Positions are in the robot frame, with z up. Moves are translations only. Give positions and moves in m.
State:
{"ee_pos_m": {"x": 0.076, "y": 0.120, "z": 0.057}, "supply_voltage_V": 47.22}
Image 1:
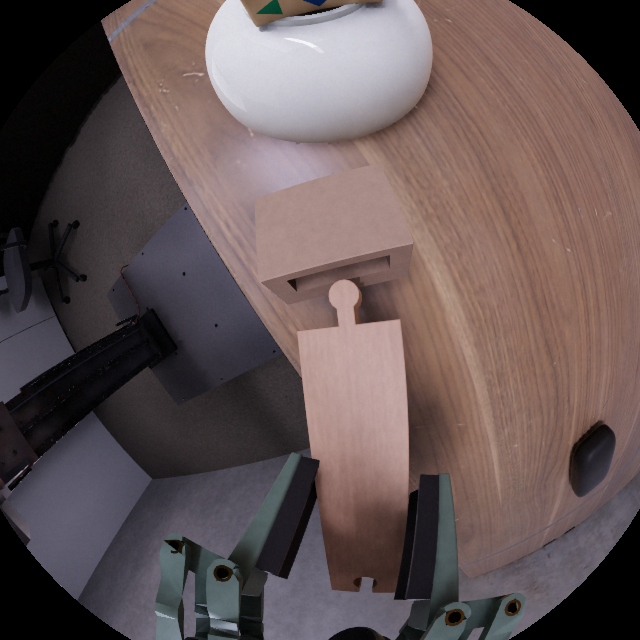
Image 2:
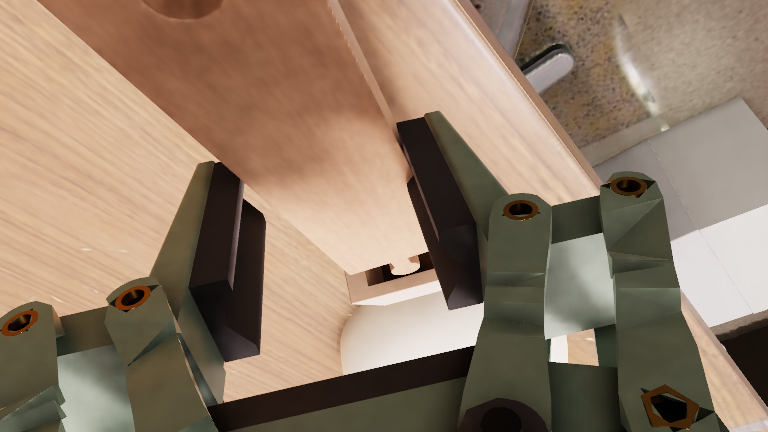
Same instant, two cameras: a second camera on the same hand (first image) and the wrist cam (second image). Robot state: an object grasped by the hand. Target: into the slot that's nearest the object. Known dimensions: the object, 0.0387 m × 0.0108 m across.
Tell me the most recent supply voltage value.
47.22 V
